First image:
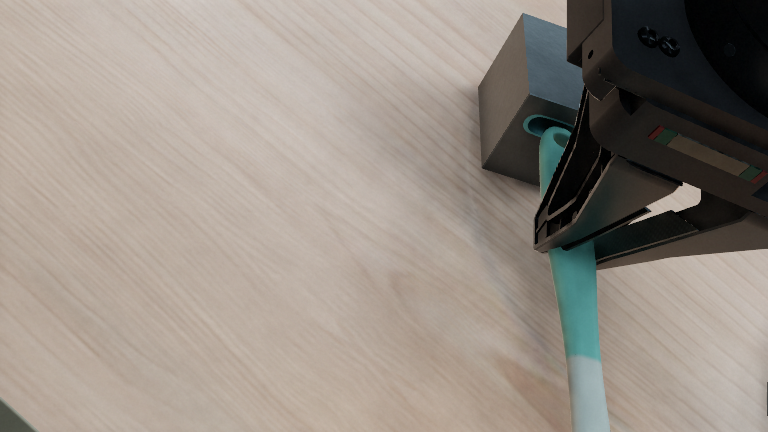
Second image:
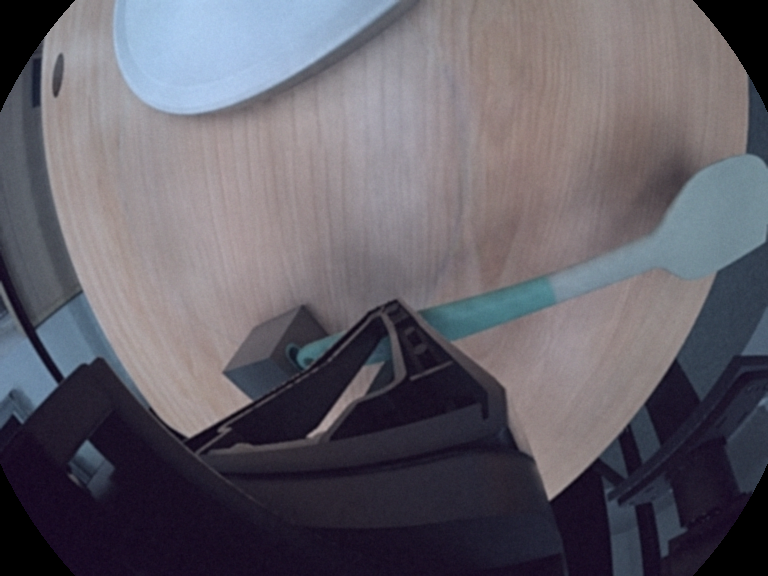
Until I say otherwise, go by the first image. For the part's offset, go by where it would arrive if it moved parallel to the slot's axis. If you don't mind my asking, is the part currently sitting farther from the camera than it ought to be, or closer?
closer
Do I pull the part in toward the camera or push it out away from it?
Push it out away from the camera, 1.0 mm.
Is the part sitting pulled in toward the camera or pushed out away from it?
Pulled in toward the camera, 1.0 mm.
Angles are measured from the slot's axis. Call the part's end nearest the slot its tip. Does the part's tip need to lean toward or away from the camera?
It needs to lean toward the camera.
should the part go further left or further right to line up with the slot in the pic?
further left
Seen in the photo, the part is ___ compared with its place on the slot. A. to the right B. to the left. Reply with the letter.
A
